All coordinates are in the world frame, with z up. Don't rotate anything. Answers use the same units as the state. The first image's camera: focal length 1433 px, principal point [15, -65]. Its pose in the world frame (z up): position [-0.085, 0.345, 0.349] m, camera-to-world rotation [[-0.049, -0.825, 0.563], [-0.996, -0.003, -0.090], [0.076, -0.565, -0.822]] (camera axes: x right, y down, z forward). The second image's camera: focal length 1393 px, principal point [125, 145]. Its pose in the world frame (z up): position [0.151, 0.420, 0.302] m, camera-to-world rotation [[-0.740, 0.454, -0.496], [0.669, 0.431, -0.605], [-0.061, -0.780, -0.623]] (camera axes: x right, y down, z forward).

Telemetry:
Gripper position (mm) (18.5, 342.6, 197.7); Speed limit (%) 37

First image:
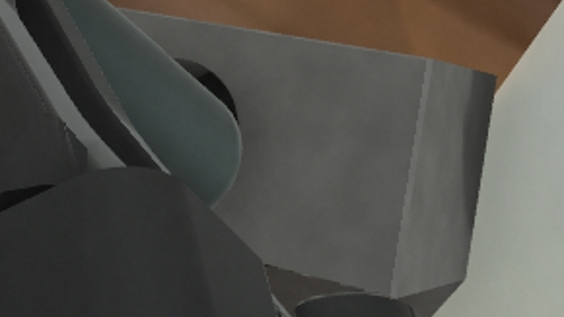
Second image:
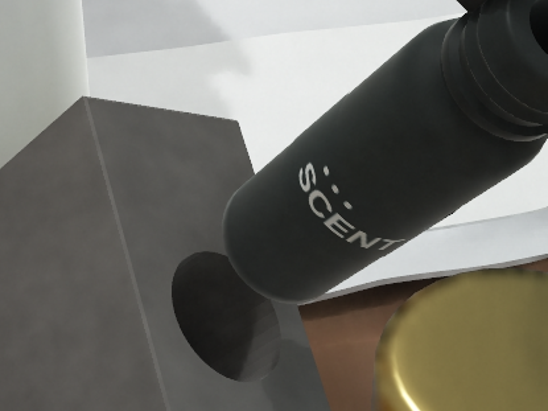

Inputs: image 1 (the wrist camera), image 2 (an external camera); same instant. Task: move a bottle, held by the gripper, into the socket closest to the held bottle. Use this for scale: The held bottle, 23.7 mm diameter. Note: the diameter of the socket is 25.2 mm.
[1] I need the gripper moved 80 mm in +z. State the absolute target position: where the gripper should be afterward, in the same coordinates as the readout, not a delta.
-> (18.5, 342.6, 277.7)
